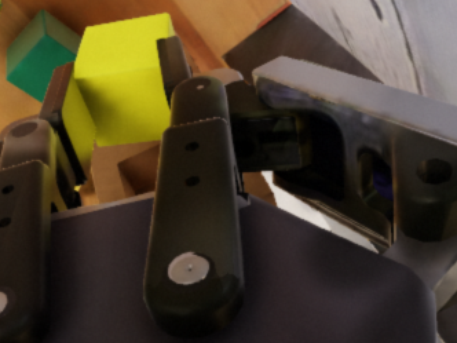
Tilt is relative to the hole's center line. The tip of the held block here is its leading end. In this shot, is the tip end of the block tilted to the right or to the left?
It's tilted to the left.
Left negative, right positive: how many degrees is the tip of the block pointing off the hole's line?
-7°
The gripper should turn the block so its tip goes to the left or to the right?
So the tip goes to the right.
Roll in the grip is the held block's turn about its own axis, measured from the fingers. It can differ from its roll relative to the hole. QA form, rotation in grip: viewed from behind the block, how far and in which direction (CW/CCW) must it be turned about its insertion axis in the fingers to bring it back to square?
10° CCW
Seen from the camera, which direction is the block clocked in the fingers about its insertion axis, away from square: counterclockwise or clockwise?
clockwise
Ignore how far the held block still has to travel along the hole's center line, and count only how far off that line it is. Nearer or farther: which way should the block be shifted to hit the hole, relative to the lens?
Nearer
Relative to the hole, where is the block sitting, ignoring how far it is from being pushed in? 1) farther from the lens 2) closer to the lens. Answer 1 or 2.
1
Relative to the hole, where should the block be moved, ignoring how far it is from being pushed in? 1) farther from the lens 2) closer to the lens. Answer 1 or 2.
2
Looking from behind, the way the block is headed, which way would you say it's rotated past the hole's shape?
Clockwise.
